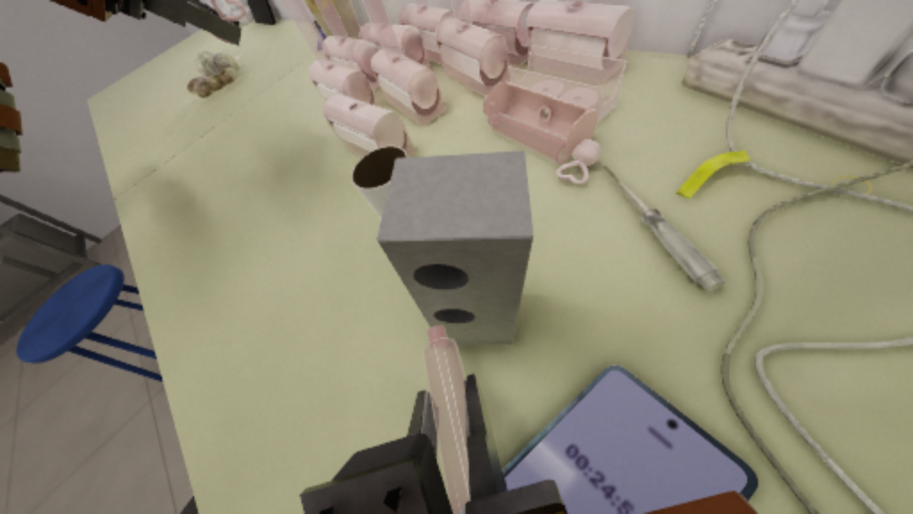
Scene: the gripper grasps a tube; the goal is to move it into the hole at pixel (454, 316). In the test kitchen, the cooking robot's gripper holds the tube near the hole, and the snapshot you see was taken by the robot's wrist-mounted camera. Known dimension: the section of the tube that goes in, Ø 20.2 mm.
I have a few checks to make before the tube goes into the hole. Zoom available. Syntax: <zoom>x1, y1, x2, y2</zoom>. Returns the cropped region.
<zoom>360, 280, 540, 460</zoom>
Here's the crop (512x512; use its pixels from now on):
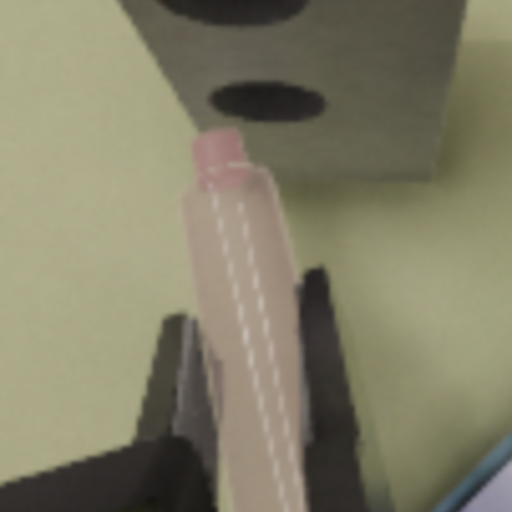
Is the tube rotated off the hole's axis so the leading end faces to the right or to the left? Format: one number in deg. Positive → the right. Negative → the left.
-17
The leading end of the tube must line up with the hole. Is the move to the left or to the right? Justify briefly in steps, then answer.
Leading end at [214, 138], hole at [268, 103]
Gap along the axis ≈ 3.8 mm
Pushed straight in, it lands at [216, 121]
Its miss has a component of 50.3 px to the left
Scale that way ≈ 4.88 px/mm
Offset = 50.3 / 4.88 = 10.3 mm
Answer: right
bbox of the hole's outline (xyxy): [208, 81, 327, 122]
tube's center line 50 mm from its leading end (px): [272, 405]
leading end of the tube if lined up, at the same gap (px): [267, 122]
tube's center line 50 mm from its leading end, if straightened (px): [190, 415]
